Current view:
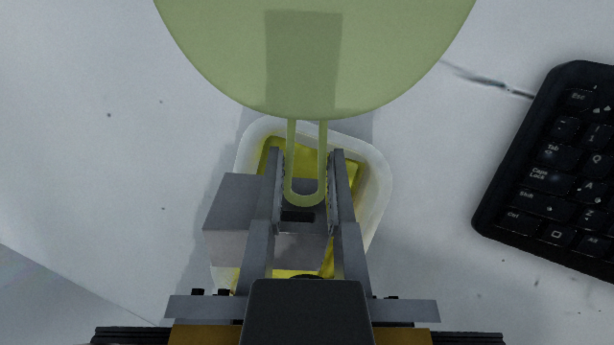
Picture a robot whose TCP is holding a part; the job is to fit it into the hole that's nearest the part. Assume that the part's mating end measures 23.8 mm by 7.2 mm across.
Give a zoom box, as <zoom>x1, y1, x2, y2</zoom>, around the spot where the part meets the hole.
<zoom>170, 70, 410, 310</zoom>
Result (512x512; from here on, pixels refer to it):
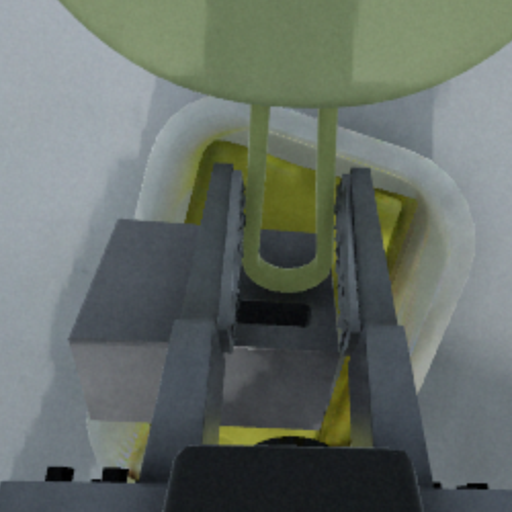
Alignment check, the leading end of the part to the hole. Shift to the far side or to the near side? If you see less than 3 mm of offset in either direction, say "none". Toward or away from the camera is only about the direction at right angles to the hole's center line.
near side
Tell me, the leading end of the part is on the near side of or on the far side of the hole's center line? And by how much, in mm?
8.6 mm to the far side
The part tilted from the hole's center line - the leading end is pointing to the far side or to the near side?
near side
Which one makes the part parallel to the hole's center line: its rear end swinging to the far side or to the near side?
near side
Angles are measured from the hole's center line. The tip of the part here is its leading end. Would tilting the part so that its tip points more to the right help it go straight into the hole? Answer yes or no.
no
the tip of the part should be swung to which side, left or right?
left
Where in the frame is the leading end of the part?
[286, 286]
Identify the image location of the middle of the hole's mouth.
[265, 312]
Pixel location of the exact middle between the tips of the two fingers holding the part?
[291, 188]
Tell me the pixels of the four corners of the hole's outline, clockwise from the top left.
[220, 298], [311, 304], [312, 327], [217, 321]
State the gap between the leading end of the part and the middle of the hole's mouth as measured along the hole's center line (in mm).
1.8
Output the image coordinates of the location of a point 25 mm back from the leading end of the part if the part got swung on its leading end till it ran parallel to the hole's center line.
[296, 215]
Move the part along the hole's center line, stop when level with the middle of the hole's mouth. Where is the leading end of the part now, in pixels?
[285, 290]
